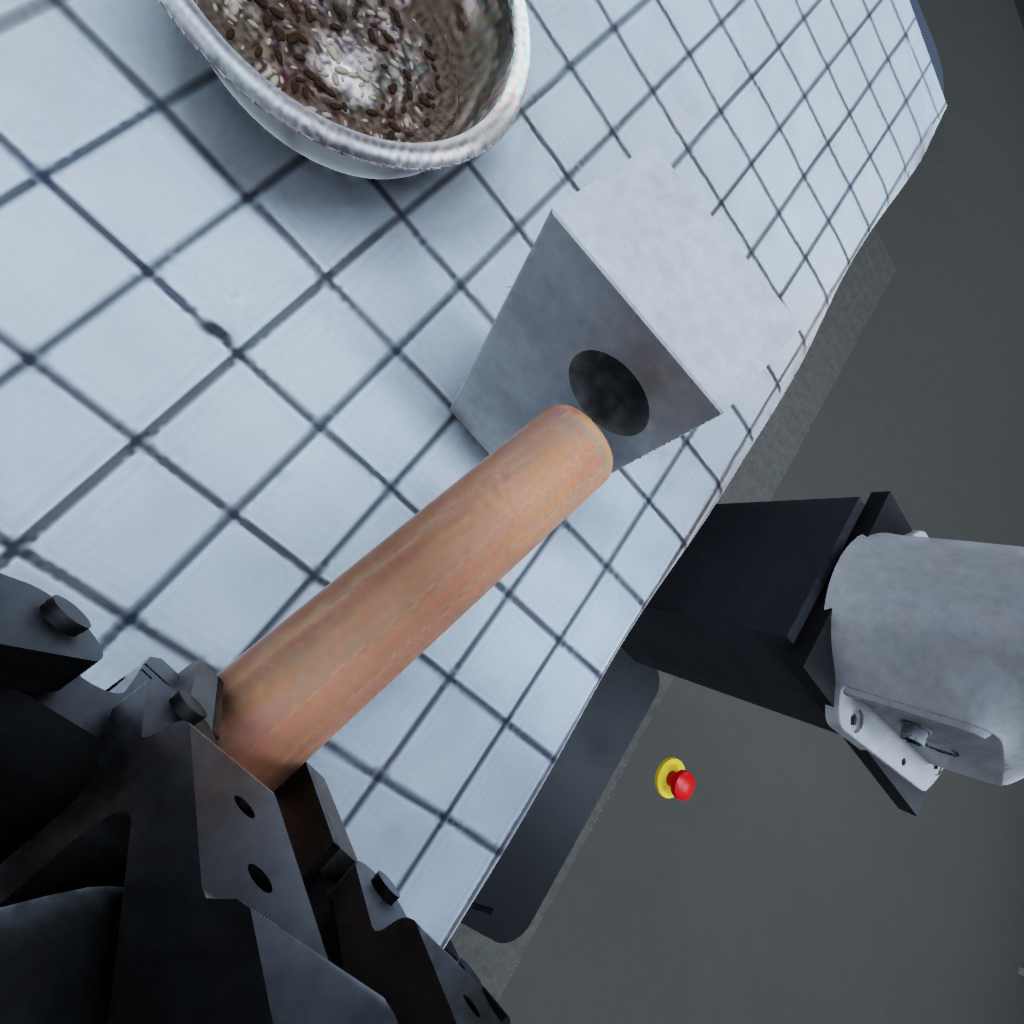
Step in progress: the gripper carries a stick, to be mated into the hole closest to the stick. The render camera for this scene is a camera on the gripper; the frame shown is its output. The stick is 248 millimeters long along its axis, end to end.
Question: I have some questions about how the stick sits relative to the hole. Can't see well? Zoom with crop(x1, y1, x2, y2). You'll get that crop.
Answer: crop(320, 290, 770, 740)
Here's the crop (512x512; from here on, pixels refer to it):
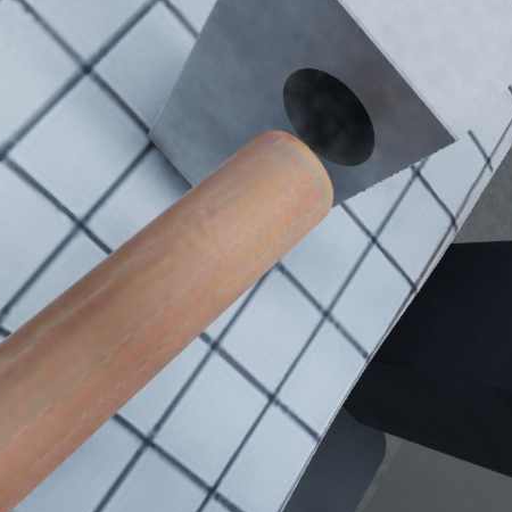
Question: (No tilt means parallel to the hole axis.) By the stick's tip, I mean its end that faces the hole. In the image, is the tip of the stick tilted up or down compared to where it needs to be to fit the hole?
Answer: down
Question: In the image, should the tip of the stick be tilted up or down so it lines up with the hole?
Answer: up
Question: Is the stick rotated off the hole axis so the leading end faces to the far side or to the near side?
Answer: near side
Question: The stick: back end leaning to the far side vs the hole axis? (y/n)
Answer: yes
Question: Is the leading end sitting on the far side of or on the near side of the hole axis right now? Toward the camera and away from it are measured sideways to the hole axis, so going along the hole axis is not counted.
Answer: far side
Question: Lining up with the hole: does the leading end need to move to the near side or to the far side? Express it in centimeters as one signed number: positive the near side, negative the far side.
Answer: +0.24
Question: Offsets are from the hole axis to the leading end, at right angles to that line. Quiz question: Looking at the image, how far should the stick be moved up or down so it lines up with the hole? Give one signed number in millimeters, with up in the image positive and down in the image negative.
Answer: +4.5 mm
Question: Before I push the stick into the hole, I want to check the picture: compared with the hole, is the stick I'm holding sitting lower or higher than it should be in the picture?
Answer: lower
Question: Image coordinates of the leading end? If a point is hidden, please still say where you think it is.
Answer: (298, 169)
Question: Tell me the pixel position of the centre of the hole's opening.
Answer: (326, 119)
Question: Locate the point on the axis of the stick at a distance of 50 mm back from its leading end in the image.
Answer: (155, 293)
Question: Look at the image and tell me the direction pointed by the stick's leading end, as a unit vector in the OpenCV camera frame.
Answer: [0.71, -0.62, 0.34]
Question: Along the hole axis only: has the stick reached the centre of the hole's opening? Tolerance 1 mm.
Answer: no
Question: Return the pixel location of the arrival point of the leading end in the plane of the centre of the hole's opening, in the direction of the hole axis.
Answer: (334, 136)
